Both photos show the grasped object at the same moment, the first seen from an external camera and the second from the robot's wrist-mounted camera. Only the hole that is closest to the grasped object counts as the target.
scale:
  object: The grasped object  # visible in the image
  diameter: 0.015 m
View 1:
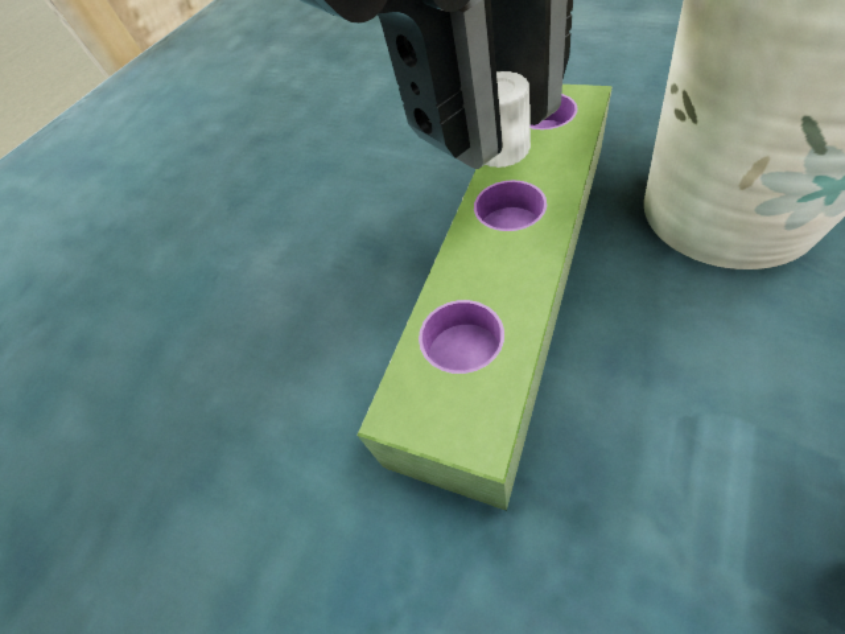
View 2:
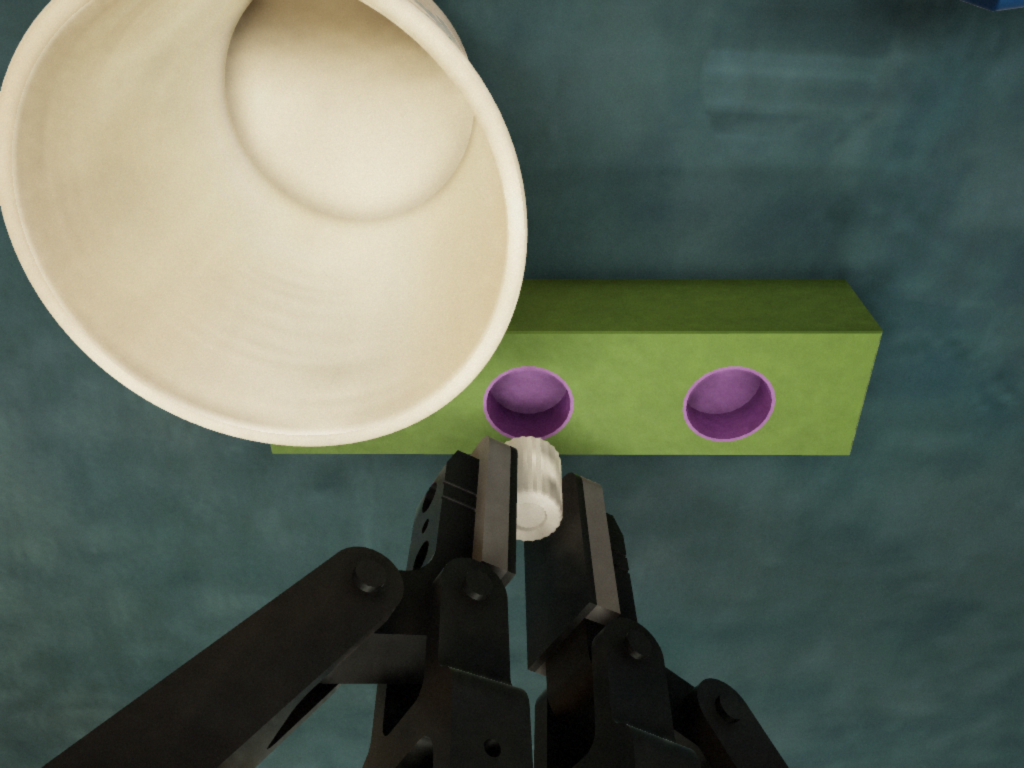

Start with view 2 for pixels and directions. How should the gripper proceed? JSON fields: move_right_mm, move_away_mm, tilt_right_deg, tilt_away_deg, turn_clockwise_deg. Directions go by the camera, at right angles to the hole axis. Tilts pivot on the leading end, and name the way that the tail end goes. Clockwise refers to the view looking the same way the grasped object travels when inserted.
{"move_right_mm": 0.3, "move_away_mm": -2.1, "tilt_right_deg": -1, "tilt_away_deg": 0, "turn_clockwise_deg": 0}
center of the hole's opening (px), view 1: (509, 204)
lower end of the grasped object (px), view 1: (501, 149)
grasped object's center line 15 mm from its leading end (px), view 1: (499, 98)
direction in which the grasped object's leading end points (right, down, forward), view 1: [0.17, 0.53, 0.83]
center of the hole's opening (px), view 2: (528, 404)
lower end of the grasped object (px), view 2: (526, 462)
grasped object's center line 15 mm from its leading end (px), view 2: (527, 507)
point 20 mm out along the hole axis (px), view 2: (528, 456)
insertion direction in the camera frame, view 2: [0.02, -0.54, 0.84]
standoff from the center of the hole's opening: 19 mm
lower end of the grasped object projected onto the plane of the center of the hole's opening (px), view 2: (527, 412)
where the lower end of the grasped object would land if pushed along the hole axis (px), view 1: (503, 203)

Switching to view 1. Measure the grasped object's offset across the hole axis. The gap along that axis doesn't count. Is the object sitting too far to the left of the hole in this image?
Yes

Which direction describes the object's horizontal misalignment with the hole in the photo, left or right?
Left
